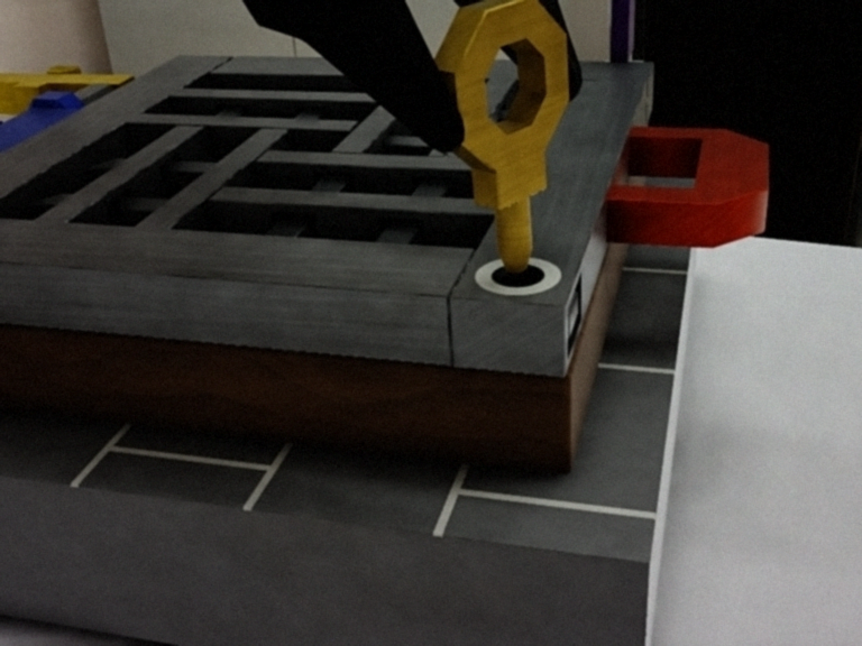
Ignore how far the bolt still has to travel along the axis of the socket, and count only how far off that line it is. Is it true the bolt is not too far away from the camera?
Yes
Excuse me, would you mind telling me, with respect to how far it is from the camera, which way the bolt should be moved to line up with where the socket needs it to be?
Farther from the camera
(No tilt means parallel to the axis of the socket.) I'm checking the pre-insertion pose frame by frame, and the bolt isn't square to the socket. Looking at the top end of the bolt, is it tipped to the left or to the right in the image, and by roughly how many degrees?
To the left, about 3°
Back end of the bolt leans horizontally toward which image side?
Left
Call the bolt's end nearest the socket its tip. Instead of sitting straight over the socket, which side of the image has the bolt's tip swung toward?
Right
